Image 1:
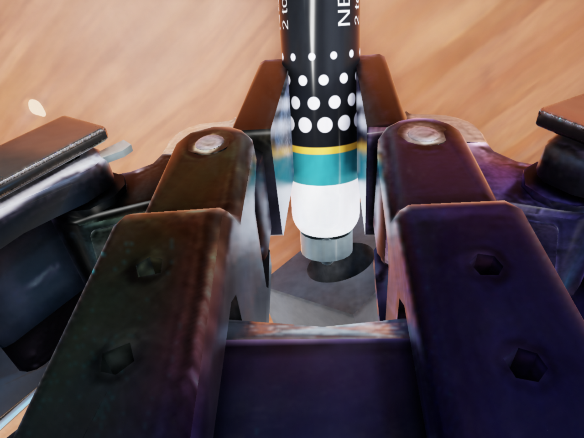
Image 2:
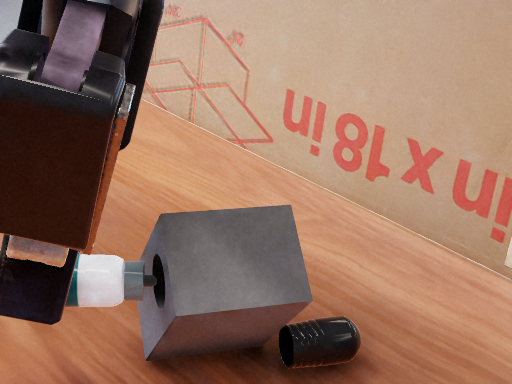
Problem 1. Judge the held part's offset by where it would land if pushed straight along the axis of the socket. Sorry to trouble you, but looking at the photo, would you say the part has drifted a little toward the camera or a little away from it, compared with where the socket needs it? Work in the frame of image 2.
toward
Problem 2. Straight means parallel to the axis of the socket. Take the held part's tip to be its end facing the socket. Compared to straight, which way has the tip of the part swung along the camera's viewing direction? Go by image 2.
Toward the camera
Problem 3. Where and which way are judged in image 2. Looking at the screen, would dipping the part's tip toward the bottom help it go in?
No
